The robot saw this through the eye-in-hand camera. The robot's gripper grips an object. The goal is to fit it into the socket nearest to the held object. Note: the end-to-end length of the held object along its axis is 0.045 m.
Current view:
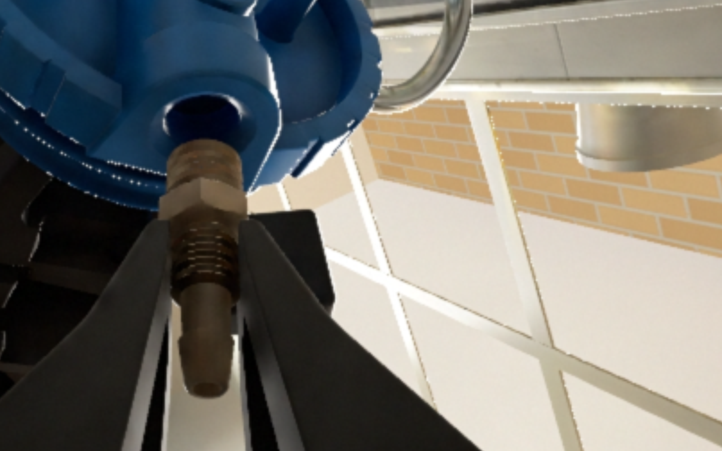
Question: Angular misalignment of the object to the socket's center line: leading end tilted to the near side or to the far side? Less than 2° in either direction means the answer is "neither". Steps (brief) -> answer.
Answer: If it were straight, the object would be seen about 50° from end-on
It's seen about 44° from end-on
Its back end leans 50 - 44 = 6° to the near side, so its leading end points to the far side
Answer: Far side
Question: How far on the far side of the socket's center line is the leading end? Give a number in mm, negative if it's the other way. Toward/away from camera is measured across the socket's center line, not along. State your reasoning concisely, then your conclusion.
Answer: Leading end at [204, 164], socket at [202, 130]
Gap along the axis ≈ 3.3 mm
Pushed straight in, it lands at [202, 150]
Its miss has a component of 19.6 px to the far side
Scale that way ≈ 3.7 px/mm
Offset = 19.6 / 3.7 = 5.3 mm
Answer: 5.3
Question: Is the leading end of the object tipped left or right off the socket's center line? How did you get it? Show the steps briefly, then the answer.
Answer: Leading end at [204, 164]
30 mm back along its center line: [205, 301]
If it were straight, that would be at [219, 312]
The difference has a component of 12.2 px left
At about 6.56 px/mm, that's 12.2 / 6.56 = 1.9 mm
Its back end leans asin(1.9 / 30) = 4° that way, so its leading end points right
Answer: Right
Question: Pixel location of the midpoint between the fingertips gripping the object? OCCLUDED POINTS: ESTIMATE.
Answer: [204, 248]
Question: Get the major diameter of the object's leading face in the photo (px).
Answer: 74
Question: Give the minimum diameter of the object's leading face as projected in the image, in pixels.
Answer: 53
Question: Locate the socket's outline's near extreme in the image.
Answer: [199, 96]
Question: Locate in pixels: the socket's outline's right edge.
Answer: [251, 125]
